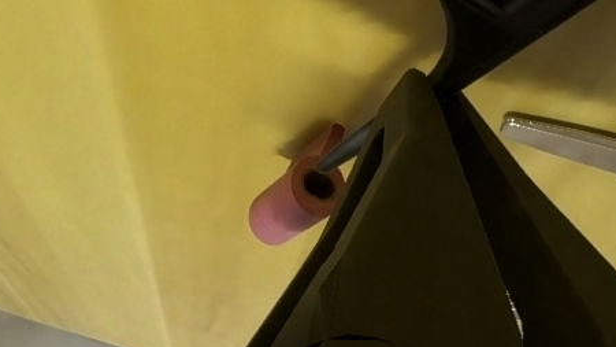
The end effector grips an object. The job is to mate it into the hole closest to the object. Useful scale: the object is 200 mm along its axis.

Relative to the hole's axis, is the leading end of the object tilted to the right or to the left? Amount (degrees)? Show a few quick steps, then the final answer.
Leading end at (321, 169)
50 mm back along its center line: (400, 115)
If it were straight, that would be at (408, 103)
The difference has a component of 8.5 px to the left
At about 3.79 px/mm, that's 8.5 / 3.79 = 2.2 mm
Its tail end leans asin(2.2 / 50) = 3° that way, so its leading end points to the right
Final answer: right, 3°

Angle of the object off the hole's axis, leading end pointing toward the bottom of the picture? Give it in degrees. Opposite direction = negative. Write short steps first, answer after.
Leading end at (321, 169)
50 mm back along its center line: (400, 115)
If it were straight, that would be at (408, 103)
The difference has a component of 13.4 px toward the bottom of the picture
At about 4.03 px/mm, that's 13.4 / 4.03 = 3.3 mm
Its tail end leans asin(3.3 / 50) = 4° that way, so its leading end points toward the top of the picture
Final answer: -4

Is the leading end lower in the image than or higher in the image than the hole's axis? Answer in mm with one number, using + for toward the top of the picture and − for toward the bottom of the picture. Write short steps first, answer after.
Leading end at (321, 169), hole at (318, 185)
Gap along the axis ≈ 5.8 mm
Pushed straight in, it lands at (313, 175)
Its miss has a component of 9.0 px toward the top of the picture
Scale that way ≈ 3.4 px/mm
Offset = 9.0 / 3.4 = 2.6 mm
Final answer: 2.6

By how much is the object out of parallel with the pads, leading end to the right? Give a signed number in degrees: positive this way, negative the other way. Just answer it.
-2

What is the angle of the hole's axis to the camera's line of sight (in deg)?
29°
